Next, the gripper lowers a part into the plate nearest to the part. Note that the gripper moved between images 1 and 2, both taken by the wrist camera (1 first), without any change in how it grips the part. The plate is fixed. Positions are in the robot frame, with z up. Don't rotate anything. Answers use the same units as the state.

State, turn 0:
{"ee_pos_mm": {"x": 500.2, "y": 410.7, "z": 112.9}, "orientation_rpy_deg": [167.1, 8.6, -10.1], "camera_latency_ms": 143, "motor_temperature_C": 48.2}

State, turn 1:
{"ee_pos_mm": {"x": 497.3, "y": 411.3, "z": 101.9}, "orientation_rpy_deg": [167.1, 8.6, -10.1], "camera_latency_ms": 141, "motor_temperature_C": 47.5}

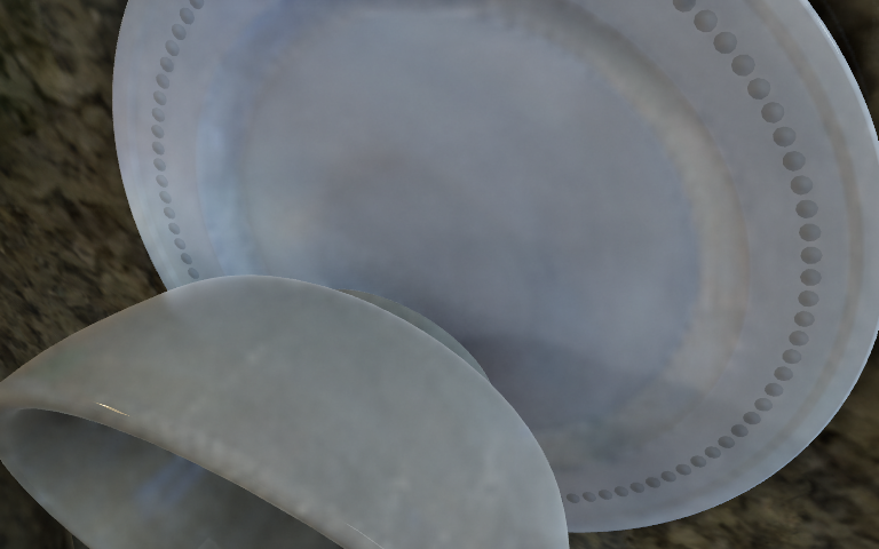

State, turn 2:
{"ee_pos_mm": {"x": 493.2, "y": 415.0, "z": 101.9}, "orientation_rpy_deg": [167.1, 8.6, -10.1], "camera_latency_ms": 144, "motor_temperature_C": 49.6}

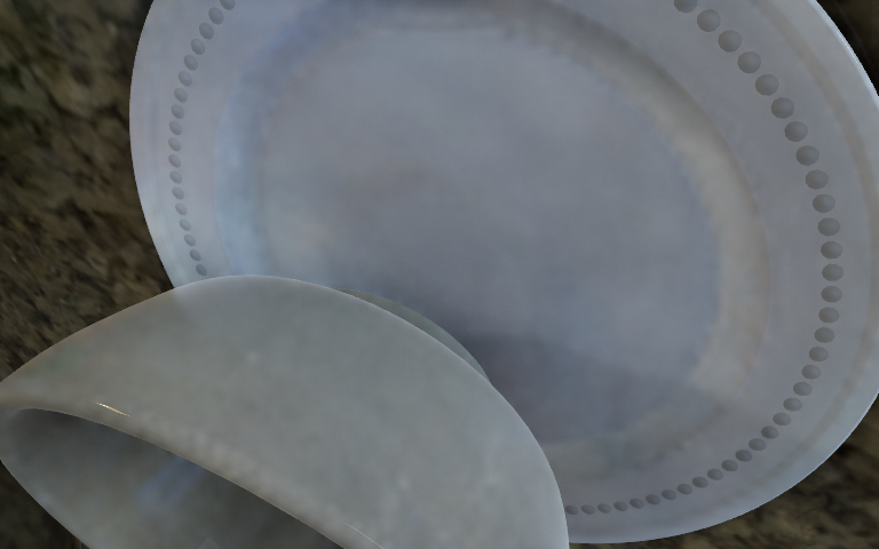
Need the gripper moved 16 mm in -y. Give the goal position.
{"x": 493.2, "y": 399.0, "z": 101.9}
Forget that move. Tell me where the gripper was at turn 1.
{"x": 497.3, "y": 411.3, "z": 101.9}
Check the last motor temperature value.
49.6 C
